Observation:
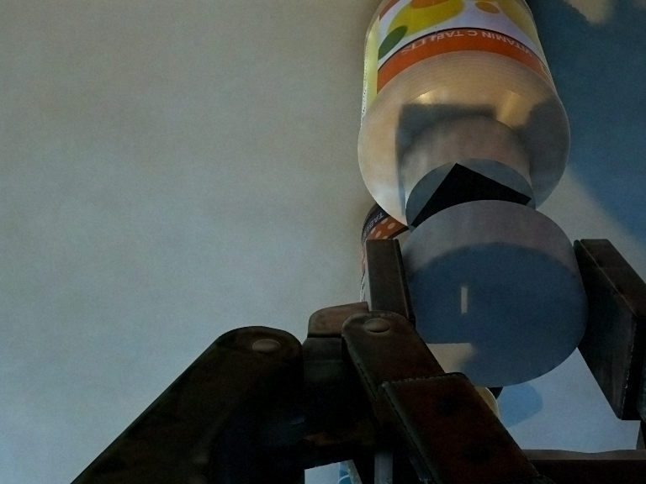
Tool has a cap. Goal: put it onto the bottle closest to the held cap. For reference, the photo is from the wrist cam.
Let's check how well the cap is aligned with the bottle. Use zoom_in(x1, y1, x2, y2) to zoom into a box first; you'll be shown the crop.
zoom_in(370, 150, 640, 420)
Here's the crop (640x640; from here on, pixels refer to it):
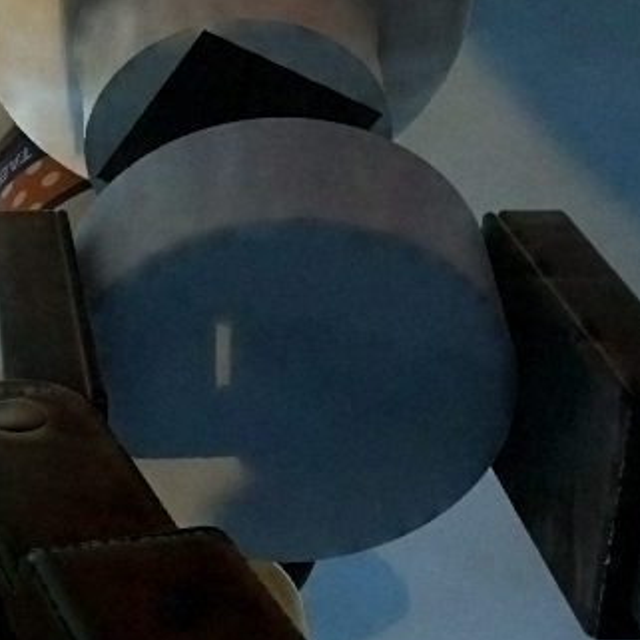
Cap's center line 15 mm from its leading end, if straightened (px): x=287, y=409

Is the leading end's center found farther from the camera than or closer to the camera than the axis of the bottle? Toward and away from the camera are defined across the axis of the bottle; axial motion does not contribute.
Farther

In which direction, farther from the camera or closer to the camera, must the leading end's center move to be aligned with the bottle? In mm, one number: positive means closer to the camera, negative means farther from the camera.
1.8
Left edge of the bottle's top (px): x=84, y=167
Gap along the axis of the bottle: 21.2 mm
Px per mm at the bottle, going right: 10.0
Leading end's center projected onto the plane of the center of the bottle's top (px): x=253, y=158
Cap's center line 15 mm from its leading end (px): x=282, y=400
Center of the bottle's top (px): x=236, y=146
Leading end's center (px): x=271, y=295
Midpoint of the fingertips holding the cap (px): x=263, y=305

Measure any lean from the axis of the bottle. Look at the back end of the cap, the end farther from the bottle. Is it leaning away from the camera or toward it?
Toward it

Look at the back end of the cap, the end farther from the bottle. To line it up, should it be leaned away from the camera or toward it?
Away
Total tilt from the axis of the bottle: 4 deg
